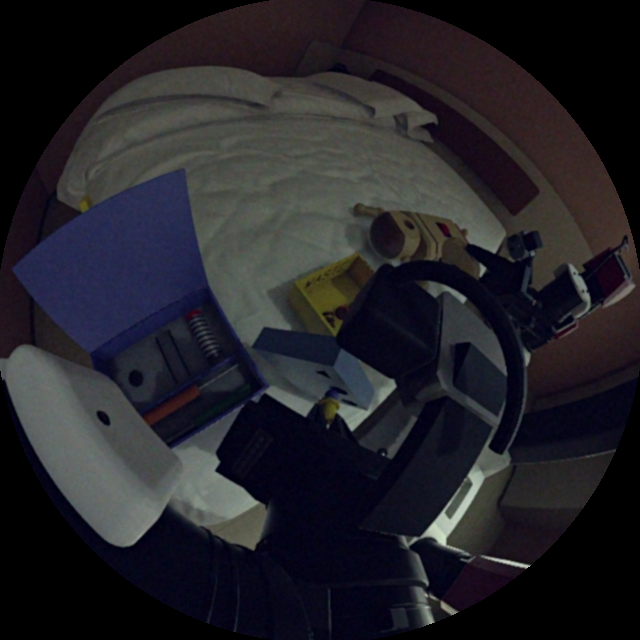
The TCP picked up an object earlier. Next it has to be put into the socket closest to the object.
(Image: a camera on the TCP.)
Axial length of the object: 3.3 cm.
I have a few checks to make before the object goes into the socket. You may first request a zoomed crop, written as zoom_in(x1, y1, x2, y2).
zoom_in(290, 350, 390, 450)
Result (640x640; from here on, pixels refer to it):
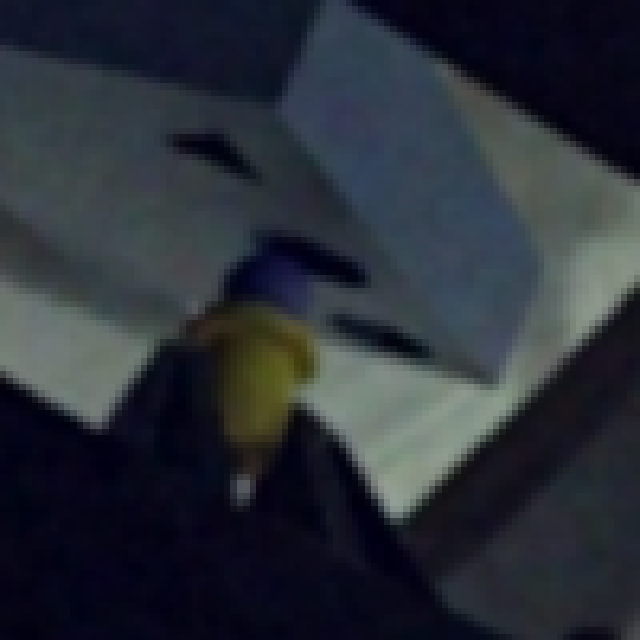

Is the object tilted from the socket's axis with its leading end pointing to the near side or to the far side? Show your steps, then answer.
If it were straight, the object would be seen about 77° from end-on
It's seen about 52° from end-on
Its rear end leans 77 - 52 = 25° to the near side, so its leading end points to the far side
Answer: Far side

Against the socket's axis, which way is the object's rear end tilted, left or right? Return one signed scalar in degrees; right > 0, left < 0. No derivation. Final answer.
7

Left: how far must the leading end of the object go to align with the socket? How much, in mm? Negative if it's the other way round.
-4.4

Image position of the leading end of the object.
x=271, y=274

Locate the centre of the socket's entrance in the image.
x=309, y=259

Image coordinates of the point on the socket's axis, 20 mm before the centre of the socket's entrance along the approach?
x=258, y=377

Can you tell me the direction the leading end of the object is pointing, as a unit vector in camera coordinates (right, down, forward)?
[0.24, -0.52, 0.82]

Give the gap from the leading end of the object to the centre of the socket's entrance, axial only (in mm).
6.2

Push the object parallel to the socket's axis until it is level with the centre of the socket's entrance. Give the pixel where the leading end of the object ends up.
x=287, y=237

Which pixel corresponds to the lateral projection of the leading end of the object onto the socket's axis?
x=294, y=295

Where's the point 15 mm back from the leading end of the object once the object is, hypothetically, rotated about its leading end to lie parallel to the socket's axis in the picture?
x=231, y=366
